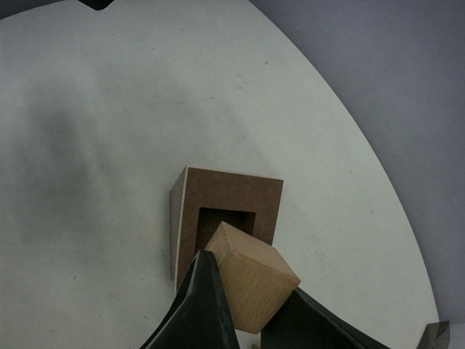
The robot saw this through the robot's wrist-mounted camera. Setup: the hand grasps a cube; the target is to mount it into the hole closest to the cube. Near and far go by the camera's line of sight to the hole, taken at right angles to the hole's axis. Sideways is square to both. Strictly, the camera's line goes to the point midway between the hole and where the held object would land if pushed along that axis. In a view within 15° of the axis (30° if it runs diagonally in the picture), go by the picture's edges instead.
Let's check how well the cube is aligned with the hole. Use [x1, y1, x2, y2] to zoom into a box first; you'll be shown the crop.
[180, 170, 330, 320]
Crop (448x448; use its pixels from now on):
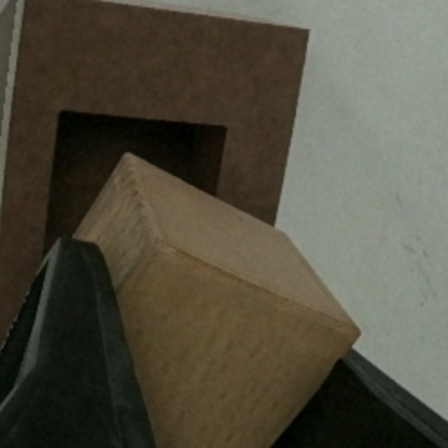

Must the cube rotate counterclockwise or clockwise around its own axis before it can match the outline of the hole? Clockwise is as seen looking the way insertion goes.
Counterclockwise

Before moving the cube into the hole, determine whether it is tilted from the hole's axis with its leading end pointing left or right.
Right

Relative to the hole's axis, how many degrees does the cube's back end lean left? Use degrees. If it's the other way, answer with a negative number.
5.5

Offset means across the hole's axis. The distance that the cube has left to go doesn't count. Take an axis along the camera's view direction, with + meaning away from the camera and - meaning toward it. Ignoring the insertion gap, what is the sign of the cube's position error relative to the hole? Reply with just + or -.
+

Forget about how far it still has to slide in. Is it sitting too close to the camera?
No

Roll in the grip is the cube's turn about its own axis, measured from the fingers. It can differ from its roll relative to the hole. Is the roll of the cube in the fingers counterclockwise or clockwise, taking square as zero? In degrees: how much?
7.6 degrees clockwise
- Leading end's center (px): (159, 271)
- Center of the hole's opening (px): (134, 200)
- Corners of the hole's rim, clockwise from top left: (59, 109), (227, 125), (200, 277), (40, 270)
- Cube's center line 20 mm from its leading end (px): (182, 342)
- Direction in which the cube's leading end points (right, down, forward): [-0.15, -0.12, 0.98]
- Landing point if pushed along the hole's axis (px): (130, 218)
